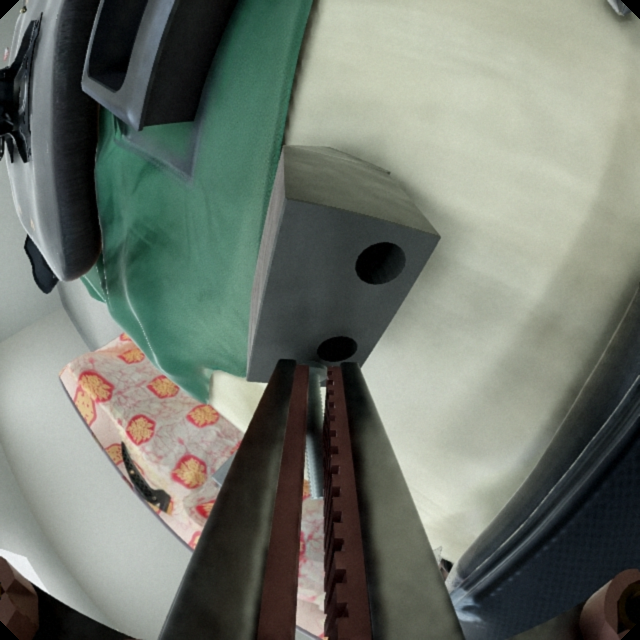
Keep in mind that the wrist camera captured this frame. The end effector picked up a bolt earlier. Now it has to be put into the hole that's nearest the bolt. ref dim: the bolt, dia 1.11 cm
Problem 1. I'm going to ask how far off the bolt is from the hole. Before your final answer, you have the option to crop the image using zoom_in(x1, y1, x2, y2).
zoom_in(180, 290, 400, 510)
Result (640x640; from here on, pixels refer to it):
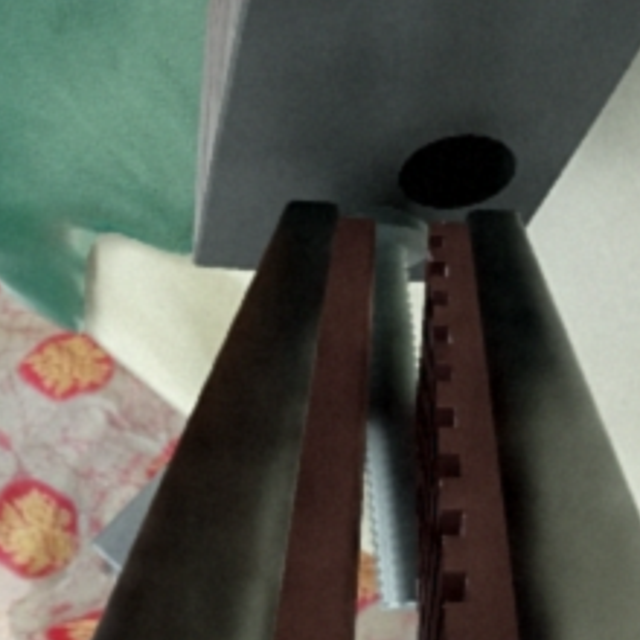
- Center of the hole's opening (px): [458, 173]
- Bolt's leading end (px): [372, 220]
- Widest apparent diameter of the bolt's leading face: 100 px
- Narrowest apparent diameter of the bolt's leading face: 46 px
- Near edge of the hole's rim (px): [455, 135]
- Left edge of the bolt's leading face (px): [322, 227]
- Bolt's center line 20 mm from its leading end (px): [391, 415]
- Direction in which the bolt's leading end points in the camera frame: [-0.11, -0.80, 0.59]
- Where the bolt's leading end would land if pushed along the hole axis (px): [369, 196]
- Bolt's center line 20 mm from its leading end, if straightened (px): [392, 406]

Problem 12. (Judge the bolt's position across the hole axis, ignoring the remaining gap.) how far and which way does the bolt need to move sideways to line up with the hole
9 mm right

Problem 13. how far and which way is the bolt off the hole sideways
9 mm left

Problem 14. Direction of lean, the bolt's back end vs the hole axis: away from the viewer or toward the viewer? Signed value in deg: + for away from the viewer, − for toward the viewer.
7

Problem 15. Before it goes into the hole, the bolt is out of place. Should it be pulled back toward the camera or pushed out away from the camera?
Pulled back

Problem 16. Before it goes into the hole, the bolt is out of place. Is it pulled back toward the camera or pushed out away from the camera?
Pushed out

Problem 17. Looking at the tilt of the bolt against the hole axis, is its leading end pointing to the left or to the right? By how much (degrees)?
1° right
